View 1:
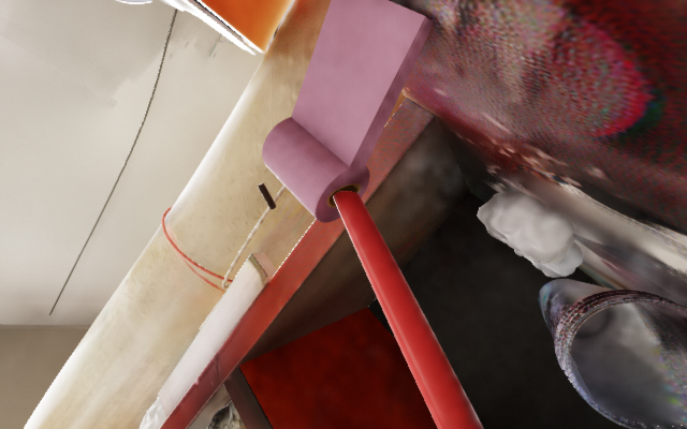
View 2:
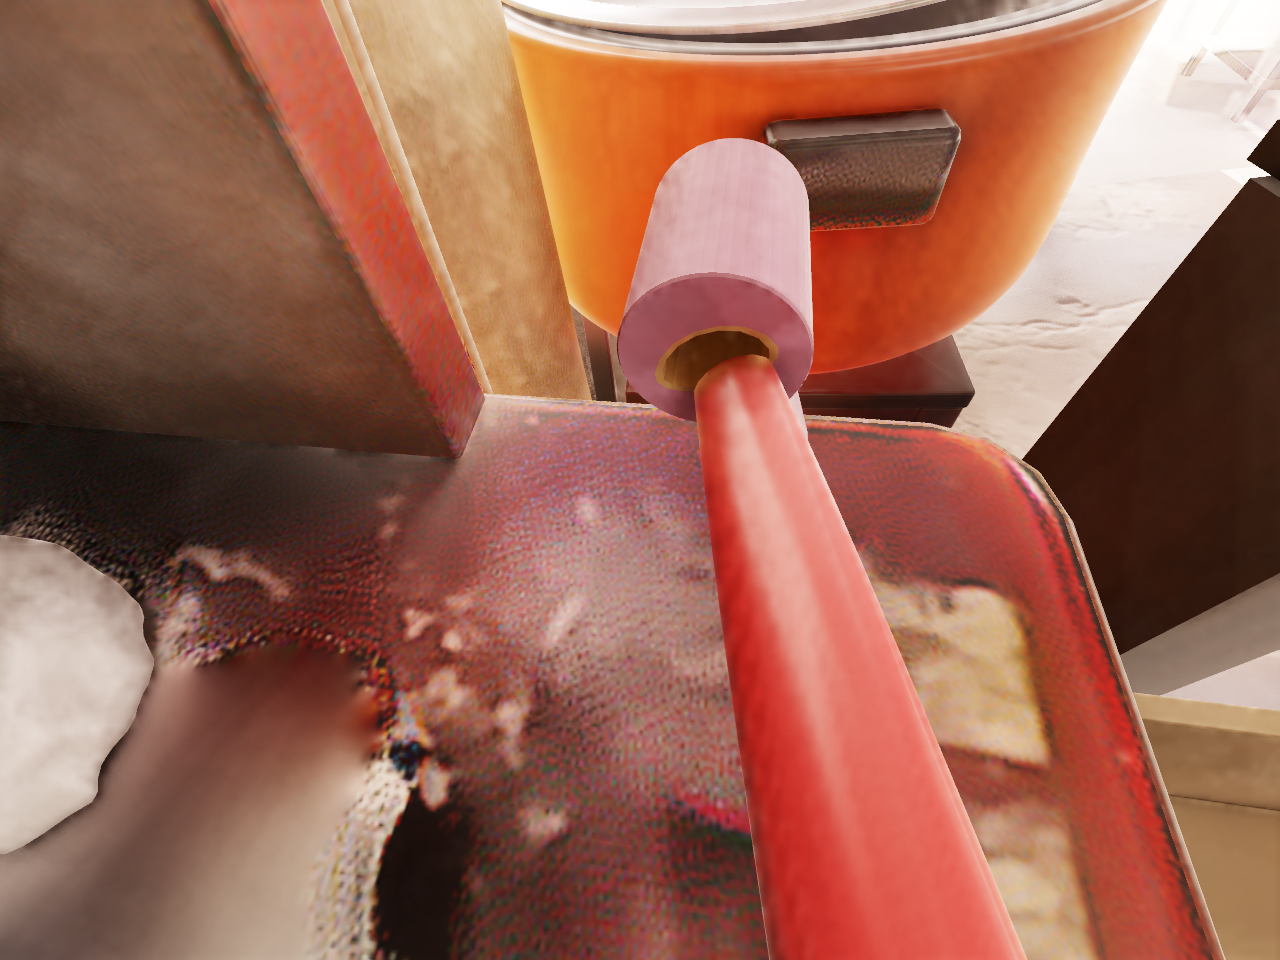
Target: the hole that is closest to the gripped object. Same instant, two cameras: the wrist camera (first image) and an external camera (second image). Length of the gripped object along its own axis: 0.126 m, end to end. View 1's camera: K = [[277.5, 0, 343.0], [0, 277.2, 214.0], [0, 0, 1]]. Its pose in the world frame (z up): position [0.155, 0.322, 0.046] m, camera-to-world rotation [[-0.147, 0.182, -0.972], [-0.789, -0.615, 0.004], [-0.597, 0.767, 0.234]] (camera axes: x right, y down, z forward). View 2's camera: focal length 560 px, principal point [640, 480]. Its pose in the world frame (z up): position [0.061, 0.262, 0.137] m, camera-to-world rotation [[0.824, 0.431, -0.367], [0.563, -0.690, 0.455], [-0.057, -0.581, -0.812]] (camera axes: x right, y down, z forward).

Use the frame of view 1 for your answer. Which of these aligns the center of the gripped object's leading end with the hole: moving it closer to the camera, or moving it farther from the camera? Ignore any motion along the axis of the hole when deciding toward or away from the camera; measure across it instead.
Farther

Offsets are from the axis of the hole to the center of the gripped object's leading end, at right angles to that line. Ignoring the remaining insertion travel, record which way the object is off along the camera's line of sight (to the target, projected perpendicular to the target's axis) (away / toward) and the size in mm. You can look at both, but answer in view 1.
Toward, 4 mm

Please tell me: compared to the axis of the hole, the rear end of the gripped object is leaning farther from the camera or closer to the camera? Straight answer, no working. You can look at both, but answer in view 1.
Closer

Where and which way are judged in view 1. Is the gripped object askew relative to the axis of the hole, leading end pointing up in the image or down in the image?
Up

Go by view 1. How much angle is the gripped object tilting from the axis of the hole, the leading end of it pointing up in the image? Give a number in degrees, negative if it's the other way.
17

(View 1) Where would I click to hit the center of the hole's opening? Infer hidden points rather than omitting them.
[344, 195]

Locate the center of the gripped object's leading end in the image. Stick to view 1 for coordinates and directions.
[344, 194]

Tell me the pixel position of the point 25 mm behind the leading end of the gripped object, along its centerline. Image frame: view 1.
[368, 240]

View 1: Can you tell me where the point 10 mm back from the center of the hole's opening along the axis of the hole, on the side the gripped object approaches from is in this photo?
[358, 209]

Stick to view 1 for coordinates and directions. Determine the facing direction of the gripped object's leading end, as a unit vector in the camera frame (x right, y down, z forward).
[-0.38, -0.79, 0.48]

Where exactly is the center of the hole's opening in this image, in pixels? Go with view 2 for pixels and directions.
[711, 360]

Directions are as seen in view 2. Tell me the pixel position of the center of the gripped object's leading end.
[730, 374]

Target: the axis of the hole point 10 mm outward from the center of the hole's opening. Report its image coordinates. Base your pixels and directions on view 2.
[707, 402]

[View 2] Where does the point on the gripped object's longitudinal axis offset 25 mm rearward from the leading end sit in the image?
[753, 461]

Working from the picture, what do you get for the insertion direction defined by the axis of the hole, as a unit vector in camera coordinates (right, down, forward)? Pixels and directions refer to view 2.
[0.15, -0.81, 0.57]

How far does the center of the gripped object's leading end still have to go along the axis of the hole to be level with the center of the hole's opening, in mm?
2 mm

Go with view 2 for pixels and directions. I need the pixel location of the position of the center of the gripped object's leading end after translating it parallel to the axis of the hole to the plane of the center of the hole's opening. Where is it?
[731, 366]

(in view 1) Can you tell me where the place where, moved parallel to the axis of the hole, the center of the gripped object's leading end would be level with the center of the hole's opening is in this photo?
[342, 192]

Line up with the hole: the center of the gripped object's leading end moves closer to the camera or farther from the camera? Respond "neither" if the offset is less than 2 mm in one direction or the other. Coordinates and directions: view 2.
neither

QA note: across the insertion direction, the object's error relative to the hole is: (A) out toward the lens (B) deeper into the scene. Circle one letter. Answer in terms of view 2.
B
